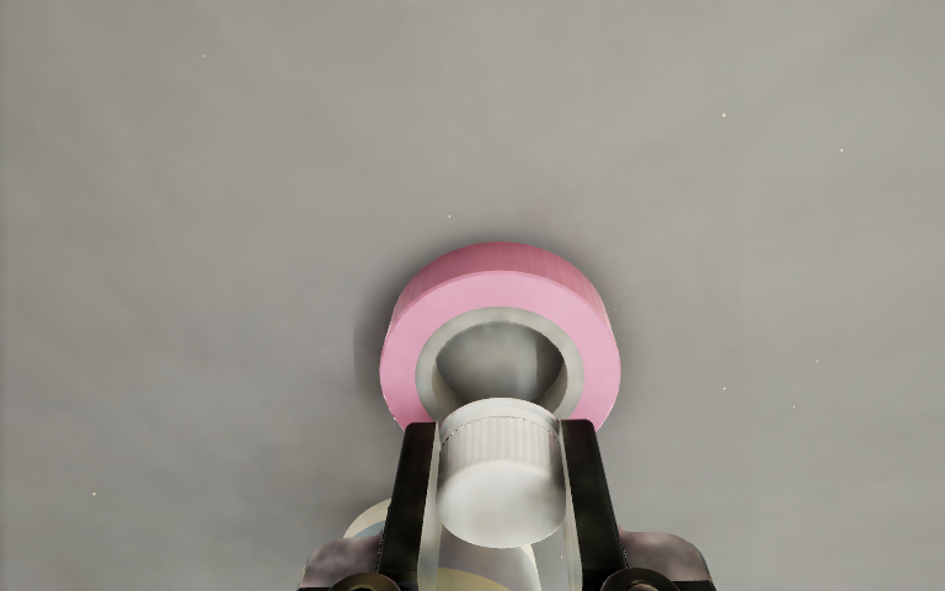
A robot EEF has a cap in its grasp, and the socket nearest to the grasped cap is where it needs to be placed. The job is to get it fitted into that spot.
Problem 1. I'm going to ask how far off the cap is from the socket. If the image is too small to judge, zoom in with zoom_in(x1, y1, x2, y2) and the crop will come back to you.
zoom_in(410, 260, 680, 530)
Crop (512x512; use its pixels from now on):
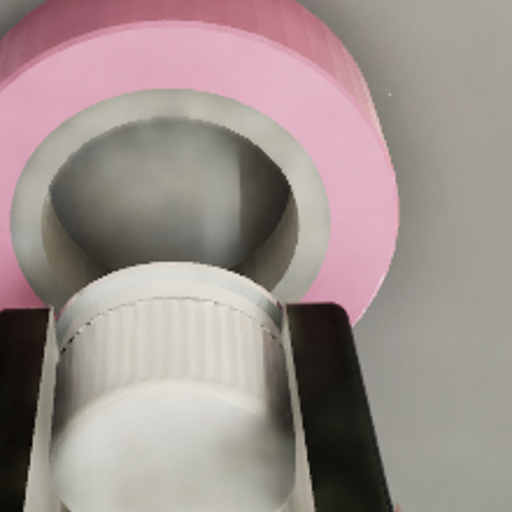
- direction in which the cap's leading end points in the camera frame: [0.02, -0.57, 0.82]
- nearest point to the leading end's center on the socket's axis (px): (169, 282)
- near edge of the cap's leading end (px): (171, 258)

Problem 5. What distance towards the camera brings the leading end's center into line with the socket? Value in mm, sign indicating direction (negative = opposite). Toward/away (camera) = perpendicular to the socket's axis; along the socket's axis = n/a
9

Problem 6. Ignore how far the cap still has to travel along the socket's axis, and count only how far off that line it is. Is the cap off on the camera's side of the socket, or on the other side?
the other side
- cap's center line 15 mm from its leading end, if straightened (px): (173, 450)

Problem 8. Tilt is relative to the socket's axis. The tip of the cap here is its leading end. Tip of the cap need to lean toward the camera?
No
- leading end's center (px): (172, 350)

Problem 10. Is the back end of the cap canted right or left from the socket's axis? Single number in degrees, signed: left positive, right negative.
-1
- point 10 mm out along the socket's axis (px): (169, 283)
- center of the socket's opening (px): (169, 229)
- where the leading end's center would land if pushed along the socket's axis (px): (171, 295)

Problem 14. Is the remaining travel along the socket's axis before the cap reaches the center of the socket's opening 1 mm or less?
no
